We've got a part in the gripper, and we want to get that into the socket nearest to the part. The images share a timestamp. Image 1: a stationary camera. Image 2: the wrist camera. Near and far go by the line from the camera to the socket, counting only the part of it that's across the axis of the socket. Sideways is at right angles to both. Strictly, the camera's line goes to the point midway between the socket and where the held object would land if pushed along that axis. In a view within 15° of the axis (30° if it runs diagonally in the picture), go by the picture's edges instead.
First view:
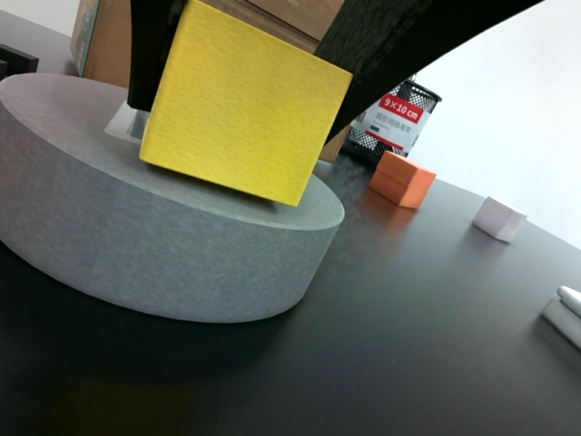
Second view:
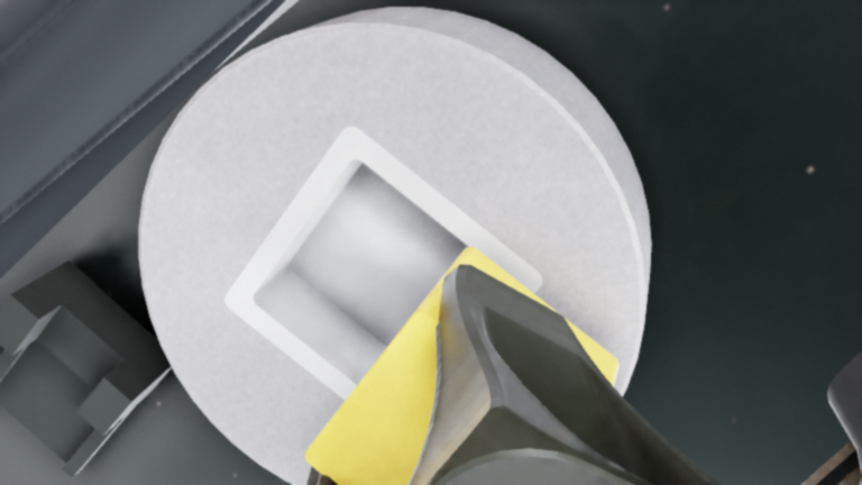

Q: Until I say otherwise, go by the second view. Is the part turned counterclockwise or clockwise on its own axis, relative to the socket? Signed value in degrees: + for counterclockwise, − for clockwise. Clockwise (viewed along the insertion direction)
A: 1

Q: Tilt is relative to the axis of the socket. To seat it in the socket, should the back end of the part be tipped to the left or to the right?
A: right

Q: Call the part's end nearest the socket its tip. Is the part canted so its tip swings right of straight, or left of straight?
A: Right

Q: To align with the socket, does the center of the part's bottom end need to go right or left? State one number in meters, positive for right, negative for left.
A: -0.0253

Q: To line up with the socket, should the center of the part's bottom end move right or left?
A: left

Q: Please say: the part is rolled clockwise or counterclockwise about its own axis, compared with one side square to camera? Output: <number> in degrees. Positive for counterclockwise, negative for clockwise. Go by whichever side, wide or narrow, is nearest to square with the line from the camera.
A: -11

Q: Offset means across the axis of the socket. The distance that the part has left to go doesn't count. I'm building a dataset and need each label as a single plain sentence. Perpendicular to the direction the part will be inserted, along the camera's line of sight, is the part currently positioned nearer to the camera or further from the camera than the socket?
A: It is positioned further from the camera.

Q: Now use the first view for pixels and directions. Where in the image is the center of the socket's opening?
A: (196, 142)

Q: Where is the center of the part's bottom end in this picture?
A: (215, 164)

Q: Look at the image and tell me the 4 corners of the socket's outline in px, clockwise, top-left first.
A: (138, 107), (246, 147), (264, 183), (125, 134)

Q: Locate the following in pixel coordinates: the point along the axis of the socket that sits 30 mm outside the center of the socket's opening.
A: (233, 43)

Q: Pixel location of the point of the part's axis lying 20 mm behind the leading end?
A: (243, 85)

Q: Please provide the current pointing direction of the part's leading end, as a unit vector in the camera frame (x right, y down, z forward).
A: [-0.38, 0.88, 0.28]

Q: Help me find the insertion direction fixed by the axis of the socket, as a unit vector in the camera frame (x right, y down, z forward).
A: [-0.41, 0.86, 0.31]

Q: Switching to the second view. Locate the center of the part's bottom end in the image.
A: (488, 369)

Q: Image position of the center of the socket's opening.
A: (376, 291)

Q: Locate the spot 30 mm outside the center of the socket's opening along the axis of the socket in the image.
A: (321, 360)

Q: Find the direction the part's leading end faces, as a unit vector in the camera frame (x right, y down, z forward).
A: [0.28, -0.31, 0.91]

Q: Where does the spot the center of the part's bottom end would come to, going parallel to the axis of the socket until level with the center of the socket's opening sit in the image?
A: (491, 363)

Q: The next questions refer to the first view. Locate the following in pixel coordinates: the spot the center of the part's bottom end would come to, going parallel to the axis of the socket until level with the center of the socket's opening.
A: (212, 172)
